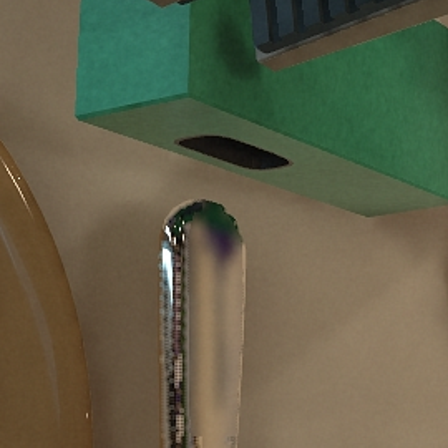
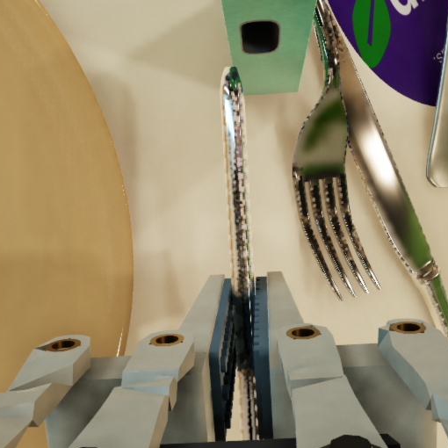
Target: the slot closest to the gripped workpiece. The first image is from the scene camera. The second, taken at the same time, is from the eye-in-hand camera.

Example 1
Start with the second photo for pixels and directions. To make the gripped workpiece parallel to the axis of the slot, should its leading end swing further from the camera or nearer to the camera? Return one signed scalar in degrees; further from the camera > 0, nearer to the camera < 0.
1
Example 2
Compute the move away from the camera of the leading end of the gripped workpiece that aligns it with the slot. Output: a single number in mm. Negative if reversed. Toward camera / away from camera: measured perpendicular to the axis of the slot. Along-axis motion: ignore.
-2.1
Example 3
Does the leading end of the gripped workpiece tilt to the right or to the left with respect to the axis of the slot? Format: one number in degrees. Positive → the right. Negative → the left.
1
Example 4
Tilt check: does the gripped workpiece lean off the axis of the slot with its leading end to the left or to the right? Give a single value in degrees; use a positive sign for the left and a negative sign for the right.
-1
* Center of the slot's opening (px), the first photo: (237, 153)
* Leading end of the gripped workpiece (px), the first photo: (205, 202)
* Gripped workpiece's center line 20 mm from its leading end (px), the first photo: (202, 321)
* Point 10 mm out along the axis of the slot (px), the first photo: (236, 211)
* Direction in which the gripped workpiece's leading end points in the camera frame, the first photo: [-0.04, -0.96, 0.27]
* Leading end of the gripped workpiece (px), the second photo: (231, 70)
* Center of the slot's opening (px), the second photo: (260, 38)
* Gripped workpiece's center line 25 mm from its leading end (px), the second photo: (236, 167)
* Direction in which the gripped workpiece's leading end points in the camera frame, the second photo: [-0.05, -1.00, -0.01]
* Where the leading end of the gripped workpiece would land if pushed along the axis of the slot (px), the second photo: (229, 43)
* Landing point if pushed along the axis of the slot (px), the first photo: (206, 162)
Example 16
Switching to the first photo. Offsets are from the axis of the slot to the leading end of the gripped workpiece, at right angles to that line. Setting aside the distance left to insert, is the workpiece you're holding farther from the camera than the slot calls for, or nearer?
Farther
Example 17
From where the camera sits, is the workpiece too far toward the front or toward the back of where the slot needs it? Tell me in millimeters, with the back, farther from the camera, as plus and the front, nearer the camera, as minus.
+6.4 mm
